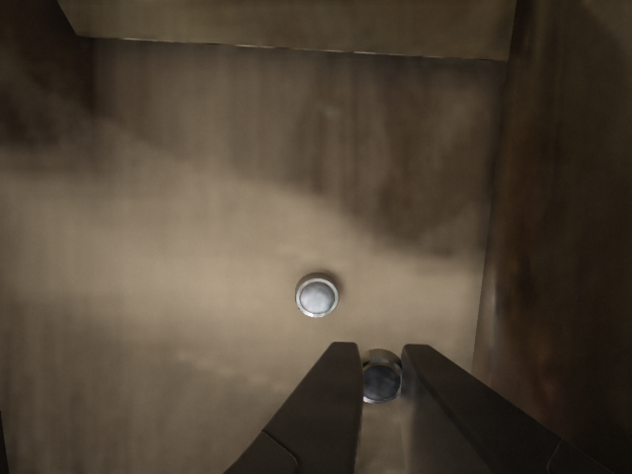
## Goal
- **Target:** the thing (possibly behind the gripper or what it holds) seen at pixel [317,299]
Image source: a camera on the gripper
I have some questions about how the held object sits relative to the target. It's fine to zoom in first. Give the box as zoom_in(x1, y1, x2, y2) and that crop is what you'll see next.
zoom_in(220, 200, 450, 430)
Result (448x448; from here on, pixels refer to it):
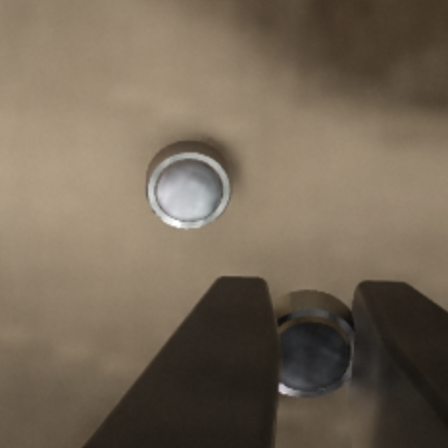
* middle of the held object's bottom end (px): [305, 334]
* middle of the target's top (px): [189, 193]
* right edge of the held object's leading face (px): [358, 328]
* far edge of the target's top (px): [194, 232]
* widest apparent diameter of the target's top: 86 px
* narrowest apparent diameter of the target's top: 79 px
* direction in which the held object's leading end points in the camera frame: [-0.01, -0.33, 0.94]
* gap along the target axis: 25 mm
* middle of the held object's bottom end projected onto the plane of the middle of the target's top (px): [280, 208]
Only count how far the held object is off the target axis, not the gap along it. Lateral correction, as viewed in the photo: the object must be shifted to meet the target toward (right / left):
Left
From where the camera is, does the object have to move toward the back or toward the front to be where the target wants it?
front
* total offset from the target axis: 9 mm
